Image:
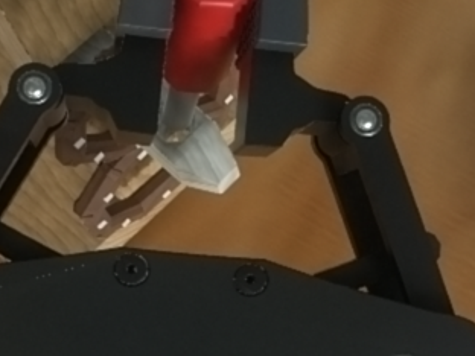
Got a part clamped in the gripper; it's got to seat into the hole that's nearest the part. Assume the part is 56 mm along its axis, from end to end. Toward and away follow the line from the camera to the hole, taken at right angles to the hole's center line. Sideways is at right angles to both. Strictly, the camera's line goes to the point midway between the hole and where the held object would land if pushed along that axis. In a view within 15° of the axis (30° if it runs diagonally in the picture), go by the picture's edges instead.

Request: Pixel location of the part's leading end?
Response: [174, 126]
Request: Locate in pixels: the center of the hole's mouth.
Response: [172, 124]
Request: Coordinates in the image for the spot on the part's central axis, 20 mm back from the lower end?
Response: [186, 81]
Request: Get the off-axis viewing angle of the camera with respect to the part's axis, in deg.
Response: 27
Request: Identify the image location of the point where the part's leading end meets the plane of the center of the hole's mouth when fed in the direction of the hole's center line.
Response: [175, 128]
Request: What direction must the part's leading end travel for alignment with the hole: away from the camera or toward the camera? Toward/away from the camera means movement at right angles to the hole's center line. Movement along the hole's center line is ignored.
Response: away
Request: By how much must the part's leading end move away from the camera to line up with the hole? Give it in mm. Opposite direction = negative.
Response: +1.2
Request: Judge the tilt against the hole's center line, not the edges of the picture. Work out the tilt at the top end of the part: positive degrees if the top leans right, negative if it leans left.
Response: +16°
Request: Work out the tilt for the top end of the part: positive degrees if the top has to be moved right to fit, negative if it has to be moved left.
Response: -16°
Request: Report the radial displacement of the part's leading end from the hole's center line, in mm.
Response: 1.2
